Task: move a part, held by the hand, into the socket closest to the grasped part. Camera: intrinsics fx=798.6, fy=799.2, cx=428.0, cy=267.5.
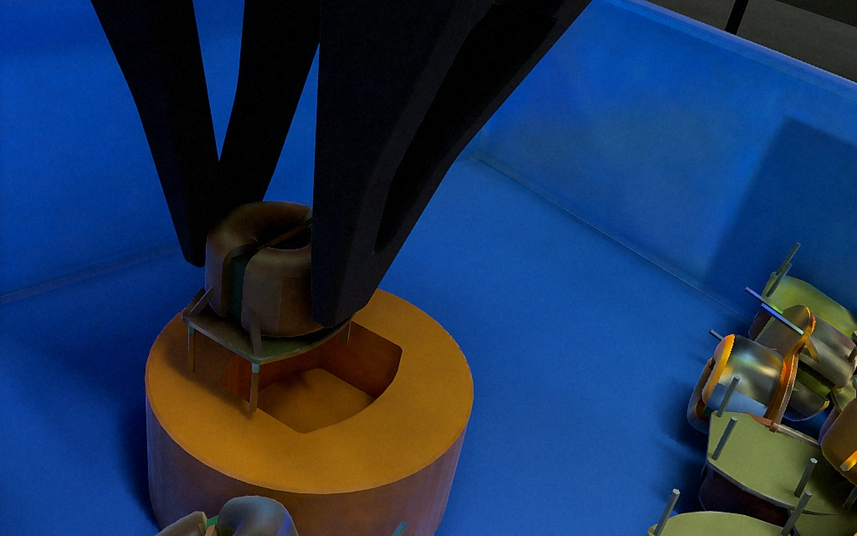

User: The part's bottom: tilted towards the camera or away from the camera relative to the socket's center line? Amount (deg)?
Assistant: 1 deg towards
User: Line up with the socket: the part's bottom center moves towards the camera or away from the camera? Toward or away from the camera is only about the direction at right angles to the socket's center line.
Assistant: Away
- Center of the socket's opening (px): (315, 364)
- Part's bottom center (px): (271, 356)
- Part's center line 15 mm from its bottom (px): (277, 295)
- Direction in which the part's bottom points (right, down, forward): [-0.17, 0.84, 0.52]
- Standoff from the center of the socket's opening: 2.0 mm
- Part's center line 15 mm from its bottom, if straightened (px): (276, 295)
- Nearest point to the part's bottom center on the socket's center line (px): (316, 357)
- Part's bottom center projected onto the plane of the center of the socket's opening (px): (270, 364)
